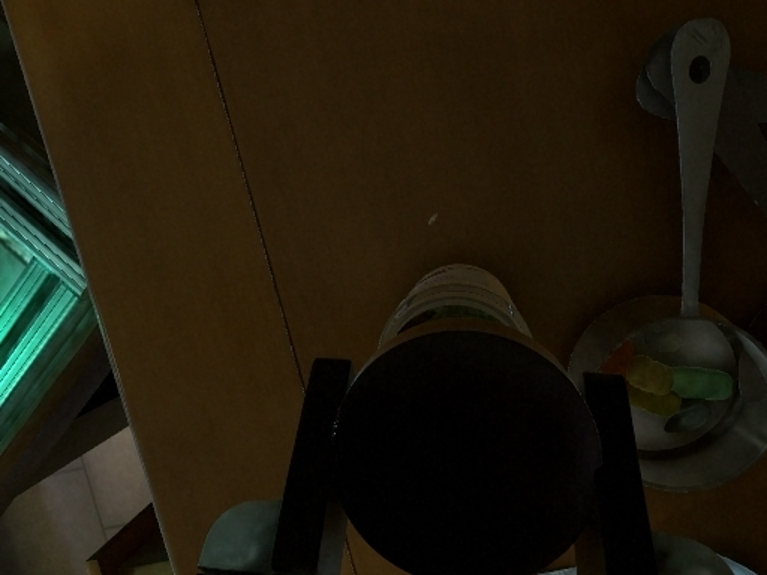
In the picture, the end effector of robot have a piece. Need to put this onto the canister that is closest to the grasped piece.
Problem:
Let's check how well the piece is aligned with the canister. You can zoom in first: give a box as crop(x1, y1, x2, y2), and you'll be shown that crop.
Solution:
crop(250, 190, 630, 570)
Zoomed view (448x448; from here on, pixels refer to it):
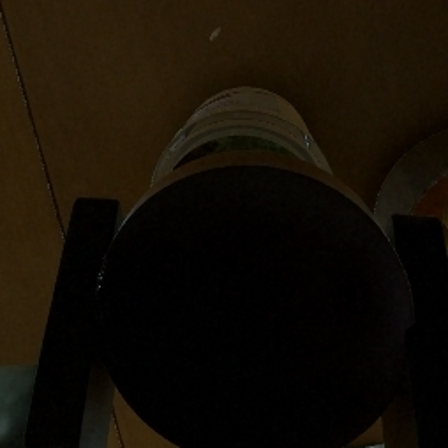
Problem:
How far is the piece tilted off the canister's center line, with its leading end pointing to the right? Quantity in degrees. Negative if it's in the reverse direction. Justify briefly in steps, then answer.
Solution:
Leading end at (249, 289)
10 mm back along its center line: (249, 316)
If it were straight, that would be at (248, 315)
The difference has a component of 0.2 px to the right
At about 7.21 px/mm, that's 0.2 / 7.21 = 0.0 mm
Its back end leans asin(0.0 / 10) = 0° that way
Answer: 0
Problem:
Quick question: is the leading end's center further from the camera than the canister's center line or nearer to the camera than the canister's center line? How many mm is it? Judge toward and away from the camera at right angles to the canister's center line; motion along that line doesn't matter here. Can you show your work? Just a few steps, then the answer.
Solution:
Leading end at (249, 289), canister at (240, 217)
Gap along the axis ≈ 33.6 mm
Pushed straight on, it lands at (250, 228)
Its miss has a component of 10.1 px further from the camera
Scale that way ≈ 4.76 px/mm
Offset = 10.1 / 4.76 = 2.1 mm
Answer: further, 2.1 mm
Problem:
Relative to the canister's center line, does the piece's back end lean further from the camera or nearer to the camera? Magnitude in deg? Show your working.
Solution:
Leading end at (249, 289)
10 mm back along its center line: (249, 316)
If it were straight, that would be at (248, 315)
The difference has a component of 1.1 px further from the camera
At about 6.83 px/mm, that's 1.1 / 6.83 = 0.2 mm
Its back end leans asin(0.2 / 10) = 1° that way, so its leading end points nearer to the camera
Answer: further, 1 deg
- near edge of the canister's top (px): (245, 124)
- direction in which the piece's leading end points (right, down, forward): [0.14, -0.13, 0.98]
